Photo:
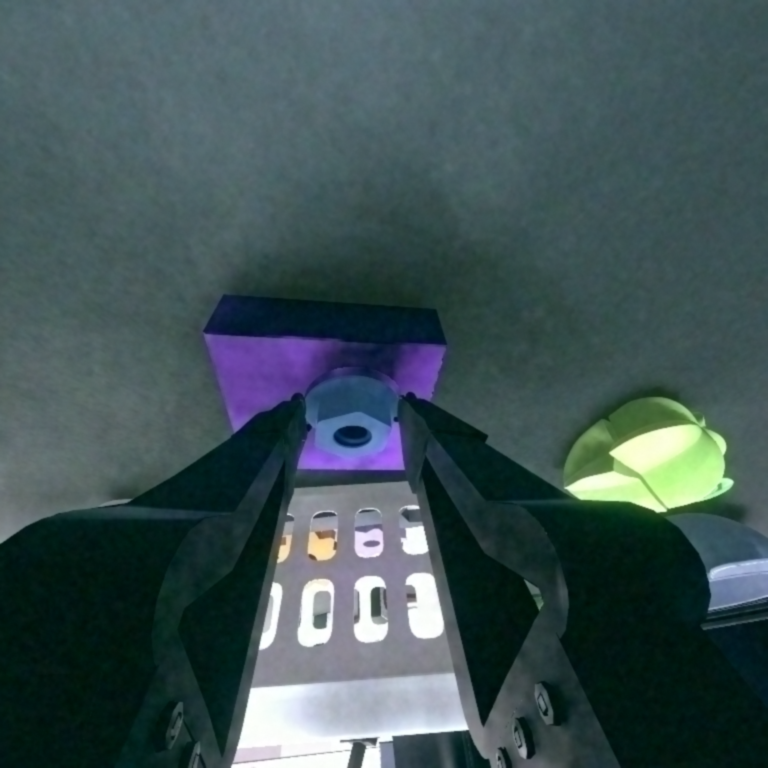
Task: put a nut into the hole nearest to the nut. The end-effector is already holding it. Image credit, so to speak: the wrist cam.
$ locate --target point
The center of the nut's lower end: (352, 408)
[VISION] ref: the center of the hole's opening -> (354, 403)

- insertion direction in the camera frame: [-0.06, -0.70, 0.72]
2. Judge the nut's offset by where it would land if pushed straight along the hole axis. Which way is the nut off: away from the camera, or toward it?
toward
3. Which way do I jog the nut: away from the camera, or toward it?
away
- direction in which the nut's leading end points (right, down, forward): [-0.06, -0.72, 0.69]
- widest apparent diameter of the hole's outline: 99 px
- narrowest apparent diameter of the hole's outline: 67 px
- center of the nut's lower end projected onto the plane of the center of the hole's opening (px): (352, 387)
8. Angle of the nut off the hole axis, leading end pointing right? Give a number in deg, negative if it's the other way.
0
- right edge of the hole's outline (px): (402, 403)
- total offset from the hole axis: 8.9 mm
